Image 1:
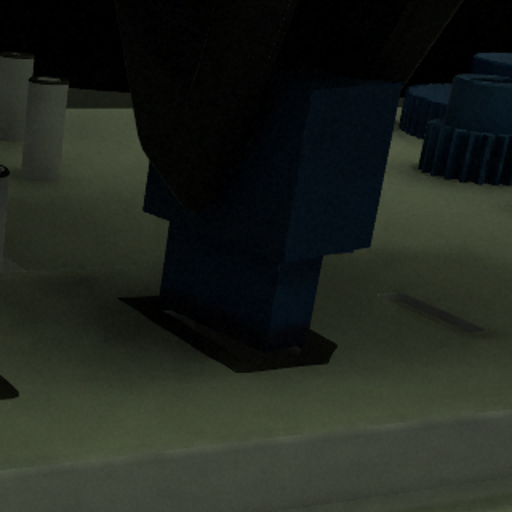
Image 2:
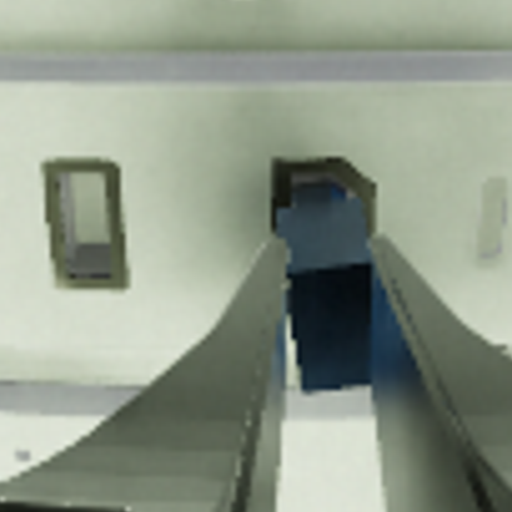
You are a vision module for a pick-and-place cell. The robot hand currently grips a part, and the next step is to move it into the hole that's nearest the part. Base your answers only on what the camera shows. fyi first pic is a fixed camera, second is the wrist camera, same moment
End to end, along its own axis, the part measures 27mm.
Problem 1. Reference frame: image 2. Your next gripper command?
It's lined up and straight, so slide it straight in.
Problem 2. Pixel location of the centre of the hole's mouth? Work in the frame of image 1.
[235, 327]
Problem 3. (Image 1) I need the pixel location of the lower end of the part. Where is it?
[236, 322]
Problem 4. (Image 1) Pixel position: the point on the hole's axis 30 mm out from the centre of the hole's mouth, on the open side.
[280, 41]
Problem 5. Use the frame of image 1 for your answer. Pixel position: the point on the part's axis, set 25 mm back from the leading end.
[271, 87]
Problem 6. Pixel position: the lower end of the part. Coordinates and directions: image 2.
[324, 226]
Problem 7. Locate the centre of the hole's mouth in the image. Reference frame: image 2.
[322, 226]
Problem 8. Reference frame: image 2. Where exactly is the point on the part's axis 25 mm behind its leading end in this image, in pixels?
[333, 323]
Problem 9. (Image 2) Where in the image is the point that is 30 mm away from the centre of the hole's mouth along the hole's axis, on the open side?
[334, 344]
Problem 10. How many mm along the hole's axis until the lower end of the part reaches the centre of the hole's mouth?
0.5 mm
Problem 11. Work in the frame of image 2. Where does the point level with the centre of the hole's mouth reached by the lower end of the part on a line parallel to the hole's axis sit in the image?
[324, 224]
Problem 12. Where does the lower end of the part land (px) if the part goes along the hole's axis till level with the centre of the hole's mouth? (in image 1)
[235, 326]
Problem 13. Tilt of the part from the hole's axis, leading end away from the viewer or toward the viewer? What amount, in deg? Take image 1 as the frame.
Away, 0.5 degrees
